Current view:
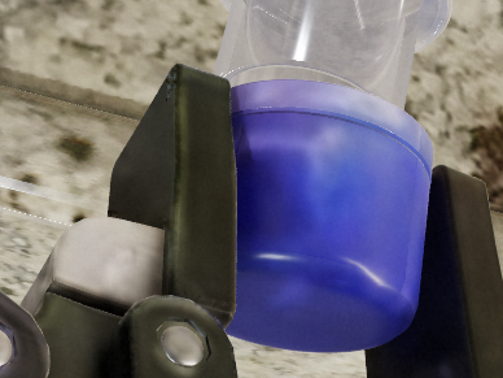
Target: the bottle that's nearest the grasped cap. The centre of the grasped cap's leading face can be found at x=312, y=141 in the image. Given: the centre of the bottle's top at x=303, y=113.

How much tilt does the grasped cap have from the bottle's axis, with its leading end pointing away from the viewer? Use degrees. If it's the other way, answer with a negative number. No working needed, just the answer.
0.0
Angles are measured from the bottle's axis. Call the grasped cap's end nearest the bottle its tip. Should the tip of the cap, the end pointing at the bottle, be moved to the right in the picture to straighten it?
Yes
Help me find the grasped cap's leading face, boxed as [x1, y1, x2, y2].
[193, 77, 433, 196]
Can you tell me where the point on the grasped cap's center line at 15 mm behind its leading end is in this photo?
x=297, y=249
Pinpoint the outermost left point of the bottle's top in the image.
x=208, y=92
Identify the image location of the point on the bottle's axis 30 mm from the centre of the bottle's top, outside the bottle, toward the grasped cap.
x=255, y=330
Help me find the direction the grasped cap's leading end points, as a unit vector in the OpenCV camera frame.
[0.16, -0.85, 0.51]
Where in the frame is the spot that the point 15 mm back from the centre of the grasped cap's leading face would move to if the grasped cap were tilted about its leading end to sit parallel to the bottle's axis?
x=289, y=247
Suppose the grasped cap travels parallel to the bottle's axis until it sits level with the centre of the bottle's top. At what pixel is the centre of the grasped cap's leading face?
x=317, y=115
